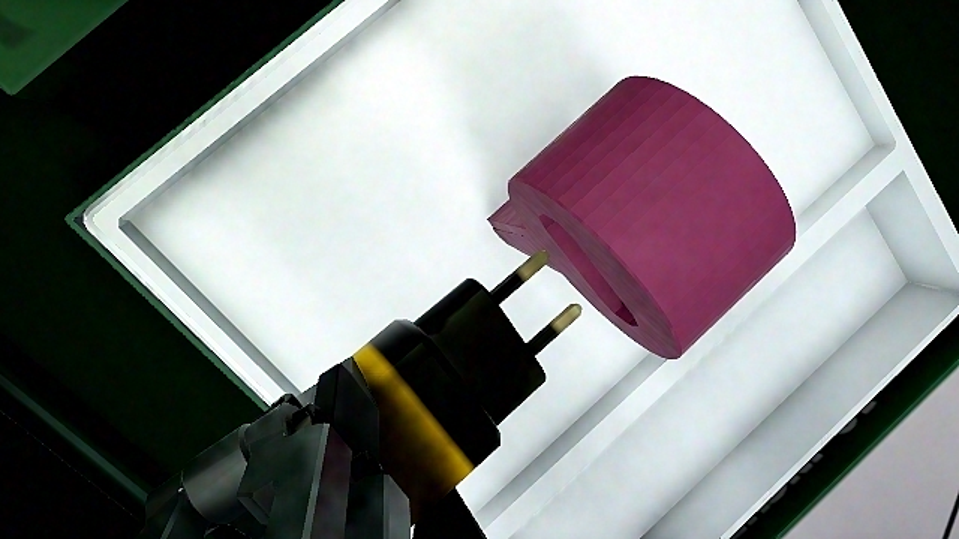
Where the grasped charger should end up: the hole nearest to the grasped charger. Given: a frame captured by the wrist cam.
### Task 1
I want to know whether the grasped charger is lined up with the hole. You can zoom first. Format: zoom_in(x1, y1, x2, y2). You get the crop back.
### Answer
zoom_in(330, 170, 690, 530)
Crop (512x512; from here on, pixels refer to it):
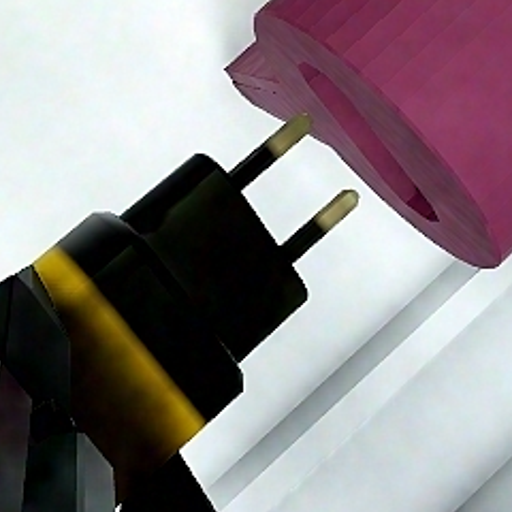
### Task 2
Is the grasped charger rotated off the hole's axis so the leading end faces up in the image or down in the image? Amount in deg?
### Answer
down, 1.4°
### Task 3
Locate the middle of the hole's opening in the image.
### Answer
[368, 143]
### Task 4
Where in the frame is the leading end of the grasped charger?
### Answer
[332, 156]
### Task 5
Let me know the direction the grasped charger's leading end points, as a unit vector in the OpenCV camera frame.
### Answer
[0.75, -0.63, 0.22]
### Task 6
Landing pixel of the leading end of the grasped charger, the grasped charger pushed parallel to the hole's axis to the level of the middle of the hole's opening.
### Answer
[358, 132]
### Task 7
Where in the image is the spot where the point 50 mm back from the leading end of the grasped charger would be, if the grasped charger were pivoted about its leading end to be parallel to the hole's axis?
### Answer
[125, 347]
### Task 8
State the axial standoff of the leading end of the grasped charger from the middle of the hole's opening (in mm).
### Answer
6.3 mm
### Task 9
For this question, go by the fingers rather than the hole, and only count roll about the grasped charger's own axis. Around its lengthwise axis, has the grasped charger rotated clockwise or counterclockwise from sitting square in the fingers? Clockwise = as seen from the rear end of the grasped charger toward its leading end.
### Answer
clockwise
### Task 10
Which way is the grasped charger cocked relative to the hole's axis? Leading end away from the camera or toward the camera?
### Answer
away
